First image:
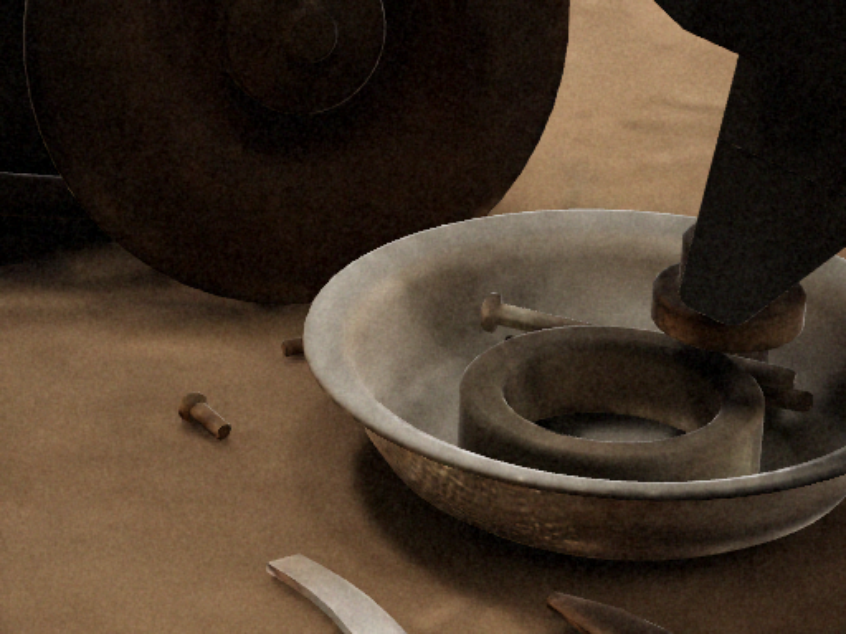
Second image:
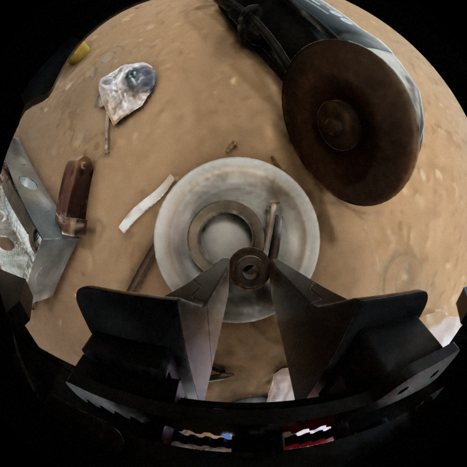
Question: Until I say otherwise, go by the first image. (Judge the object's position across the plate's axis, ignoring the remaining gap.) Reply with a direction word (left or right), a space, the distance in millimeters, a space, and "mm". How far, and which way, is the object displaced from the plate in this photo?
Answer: right 16.1 mm
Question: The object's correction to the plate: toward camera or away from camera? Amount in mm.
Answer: Toward camera, 6.0 mm.
